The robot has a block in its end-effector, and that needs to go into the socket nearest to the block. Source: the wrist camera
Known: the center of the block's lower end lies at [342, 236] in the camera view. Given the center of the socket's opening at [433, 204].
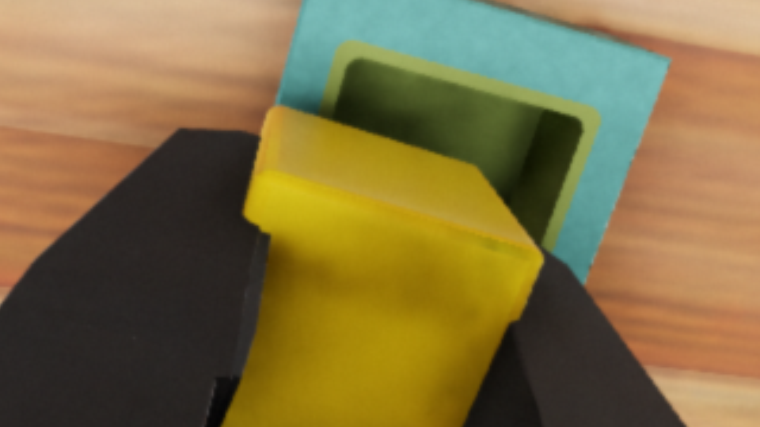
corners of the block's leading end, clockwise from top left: [271, 100], [482, 166], [408, 359], [205, 305]
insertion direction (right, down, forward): [-0.07, -0.26, 0.96]
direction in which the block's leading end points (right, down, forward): [-0.09, -0.23, 0.97]
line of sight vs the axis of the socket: 23°
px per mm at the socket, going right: 7.3
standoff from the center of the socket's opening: 3.0 mm
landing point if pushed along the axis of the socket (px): [342, 227]
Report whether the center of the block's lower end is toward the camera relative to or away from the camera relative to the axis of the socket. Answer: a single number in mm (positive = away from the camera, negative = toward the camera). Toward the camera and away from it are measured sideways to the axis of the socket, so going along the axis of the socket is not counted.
+0.4
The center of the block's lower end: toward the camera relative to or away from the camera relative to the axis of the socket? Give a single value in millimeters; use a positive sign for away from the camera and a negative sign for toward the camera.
+0.4
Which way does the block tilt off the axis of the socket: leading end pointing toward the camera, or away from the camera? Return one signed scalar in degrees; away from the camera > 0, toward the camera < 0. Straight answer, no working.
+1
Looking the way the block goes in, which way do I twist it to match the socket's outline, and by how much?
Counterclockwise, 3°
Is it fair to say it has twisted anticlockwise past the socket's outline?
No
